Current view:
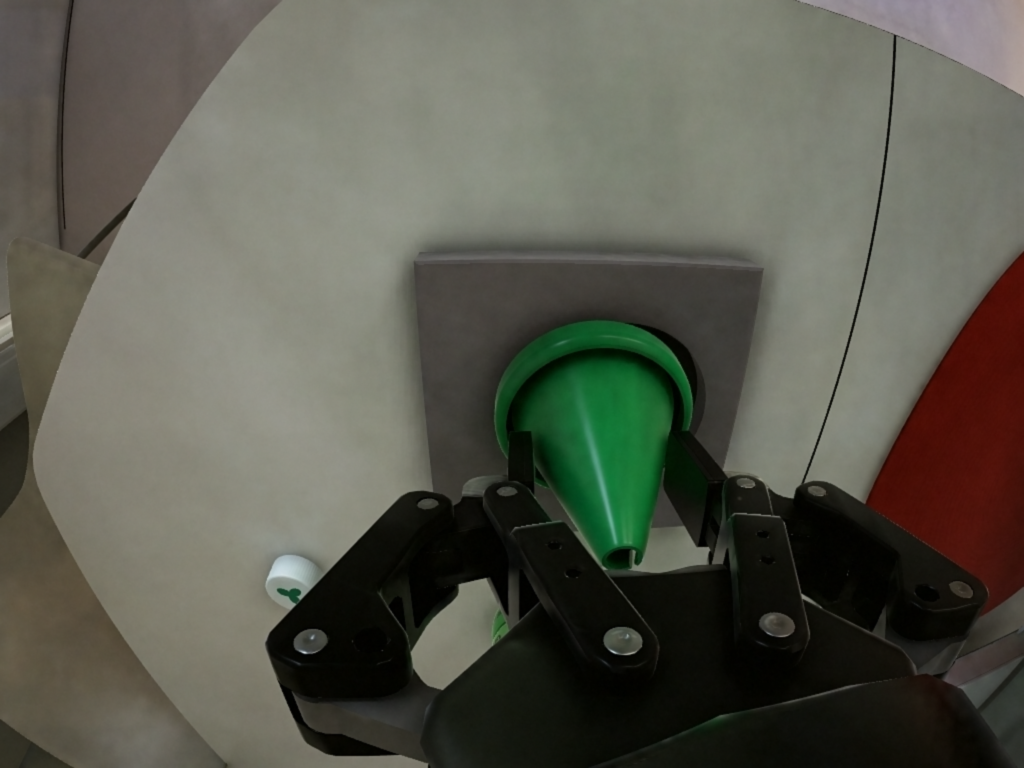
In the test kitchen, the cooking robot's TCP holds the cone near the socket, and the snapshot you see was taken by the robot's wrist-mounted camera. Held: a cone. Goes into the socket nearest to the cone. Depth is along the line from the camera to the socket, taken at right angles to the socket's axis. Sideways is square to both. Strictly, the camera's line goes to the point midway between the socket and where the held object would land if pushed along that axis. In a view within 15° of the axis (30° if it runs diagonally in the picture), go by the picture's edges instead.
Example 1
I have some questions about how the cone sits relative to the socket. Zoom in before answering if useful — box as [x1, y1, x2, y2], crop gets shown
[370, 80, 830, 540]
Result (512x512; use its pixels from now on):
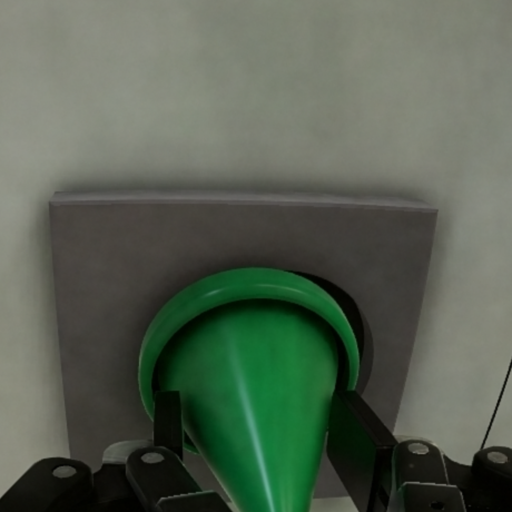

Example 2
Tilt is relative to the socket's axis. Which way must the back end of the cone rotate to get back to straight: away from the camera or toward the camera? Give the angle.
Toward the camera, 5°

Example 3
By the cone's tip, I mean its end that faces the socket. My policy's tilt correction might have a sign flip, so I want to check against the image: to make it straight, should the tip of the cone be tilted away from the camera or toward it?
The tip should be tilted away from the camera.

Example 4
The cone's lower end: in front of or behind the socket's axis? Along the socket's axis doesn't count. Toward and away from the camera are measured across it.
In front

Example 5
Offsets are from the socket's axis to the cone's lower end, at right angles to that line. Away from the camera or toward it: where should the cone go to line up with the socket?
Away from it

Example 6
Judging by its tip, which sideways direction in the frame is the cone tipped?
Right

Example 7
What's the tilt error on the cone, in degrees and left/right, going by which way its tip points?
3° right
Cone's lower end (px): [247, 364]
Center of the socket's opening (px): [274, 368]
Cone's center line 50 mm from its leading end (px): [270, 477]
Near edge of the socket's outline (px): [245, 276]
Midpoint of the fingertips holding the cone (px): [255, 417]
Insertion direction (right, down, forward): [-0.01, -0.46, 0.89]
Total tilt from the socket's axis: 6°
